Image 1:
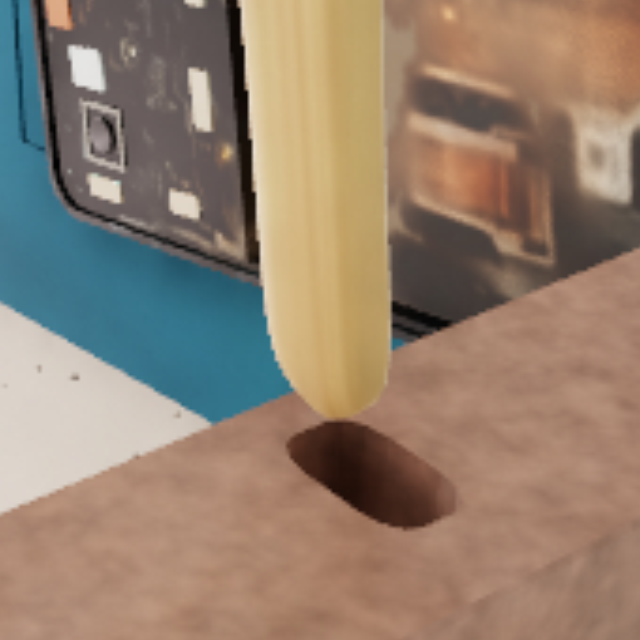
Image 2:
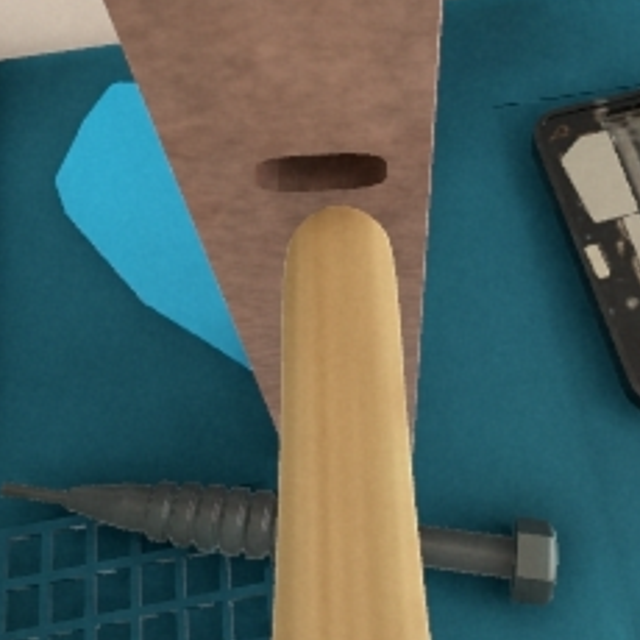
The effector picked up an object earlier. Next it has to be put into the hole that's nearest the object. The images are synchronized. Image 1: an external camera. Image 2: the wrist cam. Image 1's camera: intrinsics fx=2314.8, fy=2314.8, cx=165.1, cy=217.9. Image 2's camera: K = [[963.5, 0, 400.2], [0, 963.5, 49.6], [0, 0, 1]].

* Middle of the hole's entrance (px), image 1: (373, 472)
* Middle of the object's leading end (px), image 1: (330, 405)
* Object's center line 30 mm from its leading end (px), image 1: (310, 17)
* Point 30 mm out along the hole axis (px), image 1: (409, 82)
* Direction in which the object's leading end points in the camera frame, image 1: [0.08, 0.83, 0.55]
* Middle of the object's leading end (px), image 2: (337, 212)
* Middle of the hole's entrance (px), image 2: (320, 173)
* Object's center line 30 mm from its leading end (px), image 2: (348, 557)
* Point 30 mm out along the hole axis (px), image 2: (325, 497)
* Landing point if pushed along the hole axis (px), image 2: (336, 158)
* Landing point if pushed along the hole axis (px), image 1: (325, 475)
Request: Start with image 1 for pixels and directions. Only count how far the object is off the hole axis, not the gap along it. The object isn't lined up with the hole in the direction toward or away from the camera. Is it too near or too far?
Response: Too near
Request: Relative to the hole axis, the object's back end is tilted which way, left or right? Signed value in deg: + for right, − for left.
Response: -6
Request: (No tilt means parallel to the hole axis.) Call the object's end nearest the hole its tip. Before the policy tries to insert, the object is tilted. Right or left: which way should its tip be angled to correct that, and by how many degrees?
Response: Left, 6 degrees
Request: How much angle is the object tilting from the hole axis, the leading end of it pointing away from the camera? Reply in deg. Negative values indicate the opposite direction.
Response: 5
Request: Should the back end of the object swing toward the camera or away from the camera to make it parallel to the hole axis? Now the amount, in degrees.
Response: Away, 5 deg
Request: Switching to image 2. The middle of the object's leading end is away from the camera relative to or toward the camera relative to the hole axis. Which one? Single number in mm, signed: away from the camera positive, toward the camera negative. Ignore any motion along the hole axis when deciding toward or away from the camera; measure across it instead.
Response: -3.0
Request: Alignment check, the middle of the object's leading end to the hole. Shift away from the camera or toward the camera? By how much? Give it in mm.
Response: Away, 3.0 mm
